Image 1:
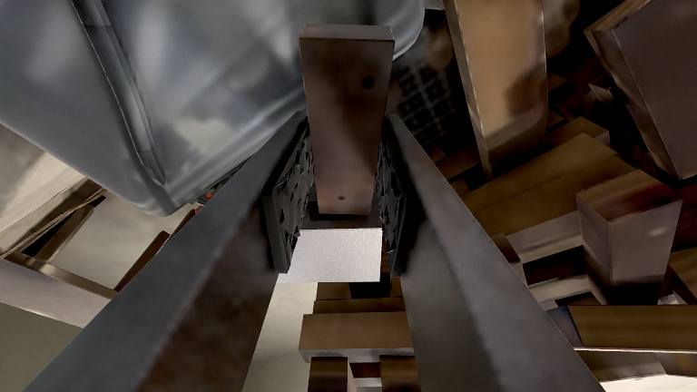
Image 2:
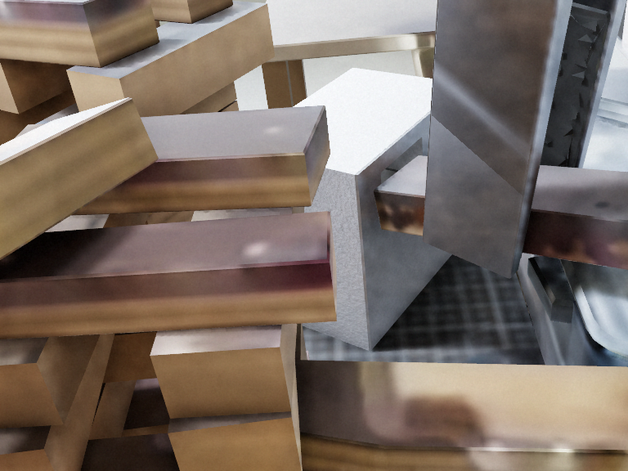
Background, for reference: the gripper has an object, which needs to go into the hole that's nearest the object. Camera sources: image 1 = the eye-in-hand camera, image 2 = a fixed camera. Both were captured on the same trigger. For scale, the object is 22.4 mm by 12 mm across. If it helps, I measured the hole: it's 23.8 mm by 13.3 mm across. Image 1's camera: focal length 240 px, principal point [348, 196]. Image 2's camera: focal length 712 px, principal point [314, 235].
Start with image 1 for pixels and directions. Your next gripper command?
Swing the object's rear end 3° left and 10° away from the camera, pivoting on its leading end. Shift the object 0.8 cm left. Then push it straight in.
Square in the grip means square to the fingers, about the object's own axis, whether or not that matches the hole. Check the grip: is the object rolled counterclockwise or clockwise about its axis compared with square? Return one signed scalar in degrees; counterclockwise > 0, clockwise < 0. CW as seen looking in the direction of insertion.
0
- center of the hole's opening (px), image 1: [329, 210]
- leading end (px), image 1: [345, 204]
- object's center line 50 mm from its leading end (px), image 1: [346, 97]
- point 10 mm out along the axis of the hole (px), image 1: [326, 193]
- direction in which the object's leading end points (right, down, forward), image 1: [-0.02, 0.66, 0.75]
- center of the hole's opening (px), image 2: [403, 175]
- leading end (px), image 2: [399, 191]
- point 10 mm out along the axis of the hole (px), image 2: [435, 182]
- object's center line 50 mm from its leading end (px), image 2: [580, 213]
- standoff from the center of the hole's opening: 0.3 cm
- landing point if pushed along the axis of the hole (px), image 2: [390, 189]
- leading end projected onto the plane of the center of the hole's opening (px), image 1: [345, 208]
